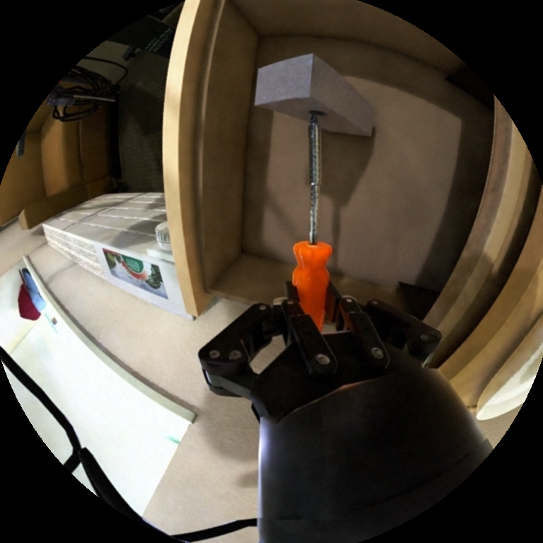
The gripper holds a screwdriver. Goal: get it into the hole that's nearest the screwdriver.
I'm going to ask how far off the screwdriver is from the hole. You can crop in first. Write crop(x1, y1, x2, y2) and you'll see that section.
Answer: crop(270, 70, 370, 170)
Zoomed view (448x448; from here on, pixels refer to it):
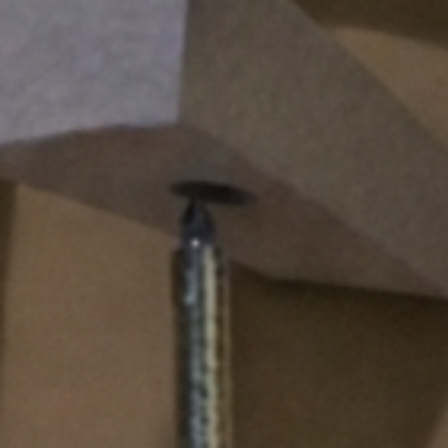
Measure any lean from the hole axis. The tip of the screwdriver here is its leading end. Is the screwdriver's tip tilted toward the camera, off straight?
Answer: No.
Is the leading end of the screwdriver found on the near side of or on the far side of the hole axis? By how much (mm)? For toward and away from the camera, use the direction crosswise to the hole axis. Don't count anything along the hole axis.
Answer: Unclear from this view: somewhere between 1.0 mm to the near side and 10.0 mm to the far side. A closer look or another angle would help.
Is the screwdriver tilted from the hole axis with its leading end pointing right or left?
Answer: Left
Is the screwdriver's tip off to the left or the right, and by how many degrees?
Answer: The left, 7°
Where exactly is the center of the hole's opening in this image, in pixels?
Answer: [213, 193]
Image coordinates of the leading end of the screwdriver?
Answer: [195, 197]
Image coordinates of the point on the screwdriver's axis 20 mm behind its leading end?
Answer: [199, 300]
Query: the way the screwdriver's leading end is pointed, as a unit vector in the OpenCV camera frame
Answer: [-0.01, -0.93, -0.37]
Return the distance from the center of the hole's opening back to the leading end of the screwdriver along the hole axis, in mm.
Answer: 0.3
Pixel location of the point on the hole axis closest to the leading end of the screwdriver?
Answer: [213, 195]
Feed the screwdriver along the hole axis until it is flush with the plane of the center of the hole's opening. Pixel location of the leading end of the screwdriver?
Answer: [195, 195]
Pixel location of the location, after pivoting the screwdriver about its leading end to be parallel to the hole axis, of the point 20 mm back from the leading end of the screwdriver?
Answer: [184, 303]
